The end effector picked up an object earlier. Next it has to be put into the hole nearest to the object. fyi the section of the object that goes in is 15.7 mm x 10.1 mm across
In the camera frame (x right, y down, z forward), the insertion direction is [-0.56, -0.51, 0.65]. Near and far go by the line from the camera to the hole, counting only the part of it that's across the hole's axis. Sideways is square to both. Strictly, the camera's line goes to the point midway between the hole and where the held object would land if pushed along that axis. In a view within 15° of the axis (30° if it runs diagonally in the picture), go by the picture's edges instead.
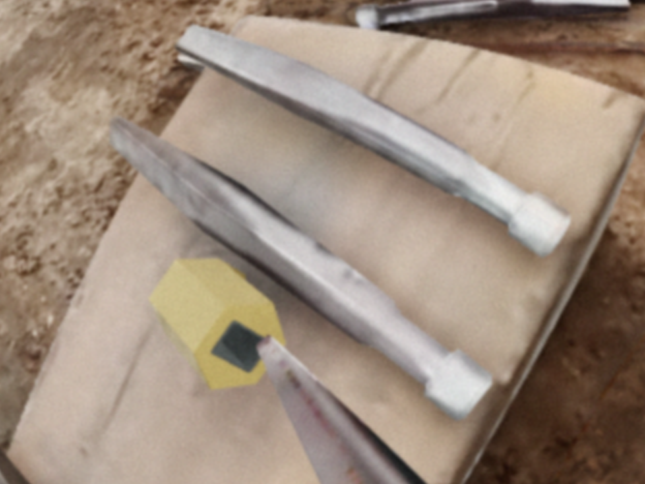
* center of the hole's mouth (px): [242, 347]
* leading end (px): [276, 353]
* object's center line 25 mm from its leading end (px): [310, 399]
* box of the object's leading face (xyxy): [253, 331, 297, 373]
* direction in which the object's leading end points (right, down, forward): [-0.40, -0.51, 0.76]
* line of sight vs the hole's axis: 41.7°
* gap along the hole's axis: 19.4 mm
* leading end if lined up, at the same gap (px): [272, 378]
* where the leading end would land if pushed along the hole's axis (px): [244, 324]

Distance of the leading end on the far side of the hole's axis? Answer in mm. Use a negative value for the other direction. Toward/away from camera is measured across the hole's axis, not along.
-6.1

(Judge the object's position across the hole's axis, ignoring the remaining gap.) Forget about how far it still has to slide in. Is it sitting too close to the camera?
Yes

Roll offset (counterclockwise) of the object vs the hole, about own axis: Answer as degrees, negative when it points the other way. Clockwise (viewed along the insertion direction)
-8.9

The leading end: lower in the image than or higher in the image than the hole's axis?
higher

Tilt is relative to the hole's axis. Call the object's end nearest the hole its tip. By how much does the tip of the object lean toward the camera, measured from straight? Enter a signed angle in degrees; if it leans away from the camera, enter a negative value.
-9.1°

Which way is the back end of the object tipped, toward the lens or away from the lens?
Toward the lens
